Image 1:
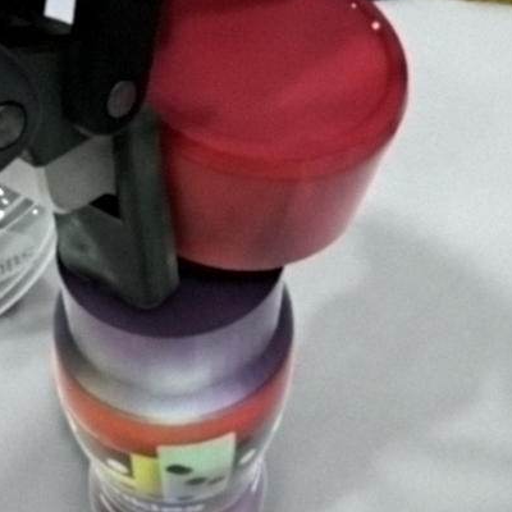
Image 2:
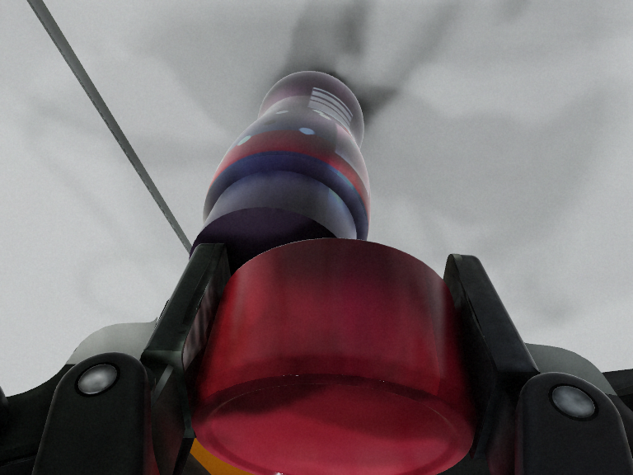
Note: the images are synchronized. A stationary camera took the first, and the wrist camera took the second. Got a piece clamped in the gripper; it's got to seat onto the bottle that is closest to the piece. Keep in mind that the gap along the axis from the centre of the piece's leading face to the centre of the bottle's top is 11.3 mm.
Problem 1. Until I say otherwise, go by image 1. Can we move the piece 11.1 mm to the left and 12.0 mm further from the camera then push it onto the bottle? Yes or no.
No. That move goes the wrong way. Swing the piece's rear end 7° to the left and 5° further from the camera, pivoting on its leading end. Shift the piece 11.1 mm to the left and 12.0 mm nearer to the camera. Then guide it straight on.
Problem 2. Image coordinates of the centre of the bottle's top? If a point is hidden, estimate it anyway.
(172, 240)
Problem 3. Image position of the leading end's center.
(234, 151)
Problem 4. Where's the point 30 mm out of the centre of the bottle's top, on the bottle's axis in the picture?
(169, 115)
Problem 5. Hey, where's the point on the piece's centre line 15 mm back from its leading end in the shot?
(248, 93)
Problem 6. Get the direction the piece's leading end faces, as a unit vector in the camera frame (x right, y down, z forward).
[-0.20, 0.62, 0.76]
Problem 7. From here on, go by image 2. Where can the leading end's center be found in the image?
(334, 318)
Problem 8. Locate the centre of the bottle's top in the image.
(271, 279)
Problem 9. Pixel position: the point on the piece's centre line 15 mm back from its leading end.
(331, 380)
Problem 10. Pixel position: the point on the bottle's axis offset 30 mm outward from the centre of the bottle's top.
(244, 381)
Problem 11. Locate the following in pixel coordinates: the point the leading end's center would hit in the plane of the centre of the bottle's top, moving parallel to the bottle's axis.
(336, 285)
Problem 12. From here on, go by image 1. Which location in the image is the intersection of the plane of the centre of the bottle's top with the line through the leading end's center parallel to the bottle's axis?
(232, 193)
